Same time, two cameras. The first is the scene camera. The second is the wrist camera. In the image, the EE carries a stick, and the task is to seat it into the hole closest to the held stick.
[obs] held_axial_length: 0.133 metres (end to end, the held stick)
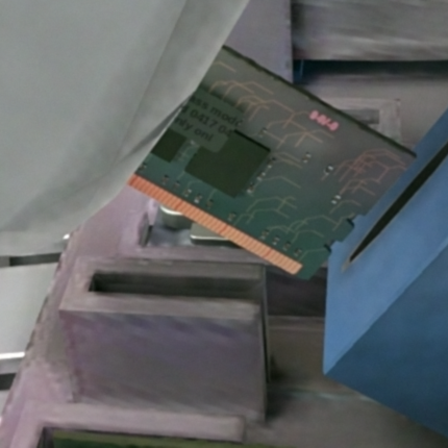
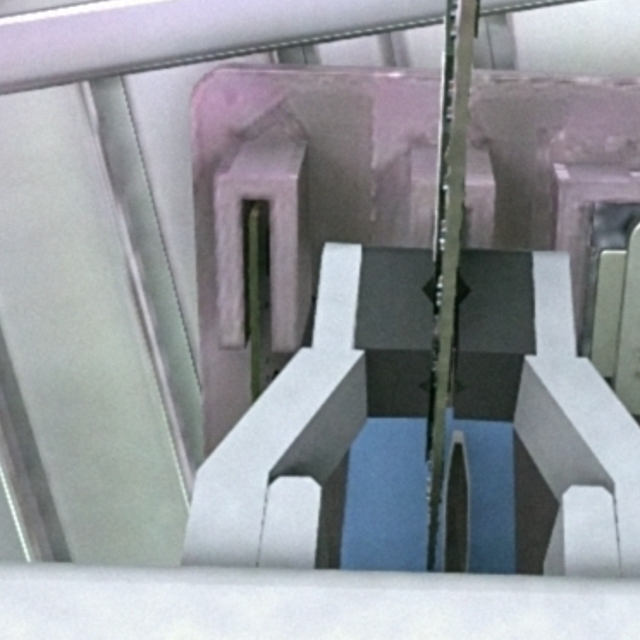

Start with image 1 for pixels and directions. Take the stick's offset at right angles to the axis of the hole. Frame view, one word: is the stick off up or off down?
down

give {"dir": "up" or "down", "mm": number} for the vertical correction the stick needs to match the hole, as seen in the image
{"dir": "up", "mm": 6.4}

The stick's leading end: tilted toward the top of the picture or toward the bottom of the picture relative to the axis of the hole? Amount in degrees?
down, 1°

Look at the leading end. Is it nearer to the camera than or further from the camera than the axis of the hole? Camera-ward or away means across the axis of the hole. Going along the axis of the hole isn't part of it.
nearer

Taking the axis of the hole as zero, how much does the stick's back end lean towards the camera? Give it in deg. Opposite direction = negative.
0
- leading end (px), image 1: (359, 220)
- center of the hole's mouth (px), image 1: (403, 199)
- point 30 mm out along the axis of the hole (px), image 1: (241, 114)
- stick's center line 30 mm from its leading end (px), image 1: (197, 131)
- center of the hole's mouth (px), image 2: (456, 523)
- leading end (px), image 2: (432, 485)
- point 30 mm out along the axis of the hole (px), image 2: (462, 447)
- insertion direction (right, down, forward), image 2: [-0.04, 0.66, 0.75]
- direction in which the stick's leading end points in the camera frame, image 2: [-0.05, 0.64, 0.76]
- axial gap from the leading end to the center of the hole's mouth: 5.2 mm
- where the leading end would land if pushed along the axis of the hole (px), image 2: (432, 497)
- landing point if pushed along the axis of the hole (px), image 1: (386, 235)

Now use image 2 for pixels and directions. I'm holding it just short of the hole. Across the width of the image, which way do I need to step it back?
To the right.

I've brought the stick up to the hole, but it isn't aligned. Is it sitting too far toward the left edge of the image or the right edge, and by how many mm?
The left edge, 4.6 mm
